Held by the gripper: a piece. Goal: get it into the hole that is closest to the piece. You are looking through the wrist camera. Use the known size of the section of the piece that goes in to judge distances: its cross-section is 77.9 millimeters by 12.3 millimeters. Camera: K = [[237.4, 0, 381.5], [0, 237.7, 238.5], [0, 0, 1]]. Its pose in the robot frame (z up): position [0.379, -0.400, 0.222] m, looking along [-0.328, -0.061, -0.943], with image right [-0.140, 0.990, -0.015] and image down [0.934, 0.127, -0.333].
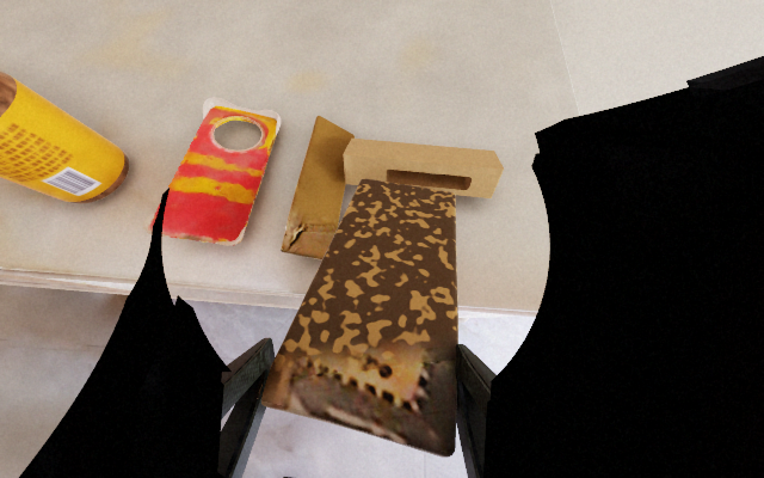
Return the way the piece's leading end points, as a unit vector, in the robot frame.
[-0.92, 0.07, -0.39]
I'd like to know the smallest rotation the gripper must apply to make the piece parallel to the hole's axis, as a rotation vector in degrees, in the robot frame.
[-2, -4, 5]
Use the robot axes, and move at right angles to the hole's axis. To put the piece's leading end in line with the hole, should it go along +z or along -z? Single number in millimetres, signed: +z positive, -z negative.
-5
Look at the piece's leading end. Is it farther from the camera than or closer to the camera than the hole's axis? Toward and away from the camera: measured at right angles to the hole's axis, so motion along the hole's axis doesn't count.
closer
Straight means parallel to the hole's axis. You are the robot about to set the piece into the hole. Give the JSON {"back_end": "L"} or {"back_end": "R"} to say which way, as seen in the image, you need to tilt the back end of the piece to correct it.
{"back_end": "R"}
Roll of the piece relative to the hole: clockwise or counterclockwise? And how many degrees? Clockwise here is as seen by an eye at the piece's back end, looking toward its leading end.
clockwise, 1 degree
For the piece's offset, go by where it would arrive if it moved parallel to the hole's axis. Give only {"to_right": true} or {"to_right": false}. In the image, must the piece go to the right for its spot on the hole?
{"to_right": true}
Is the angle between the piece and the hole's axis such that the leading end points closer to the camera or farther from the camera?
closer
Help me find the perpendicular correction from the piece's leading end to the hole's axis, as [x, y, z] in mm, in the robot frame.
[2.2, 17.9, -5.0]
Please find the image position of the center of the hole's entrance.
(427, 179)
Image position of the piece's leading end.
(407, 189)
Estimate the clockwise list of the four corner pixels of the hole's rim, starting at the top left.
(384, 168), (472, 177), (468, 190), (383, 182)
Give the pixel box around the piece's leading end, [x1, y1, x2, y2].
[361, 176, 455, 202]
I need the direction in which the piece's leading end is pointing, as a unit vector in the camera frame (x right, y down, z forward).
[0.21, -0.72, 0.66]
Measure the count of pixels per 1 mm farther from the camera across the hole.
1.0
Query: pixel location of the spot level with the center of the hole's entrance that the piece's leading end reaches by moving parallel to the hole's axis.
(408, 172)
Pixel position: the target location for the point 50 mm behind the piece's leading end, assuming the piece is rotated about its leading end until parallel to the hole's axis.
(404, 229)
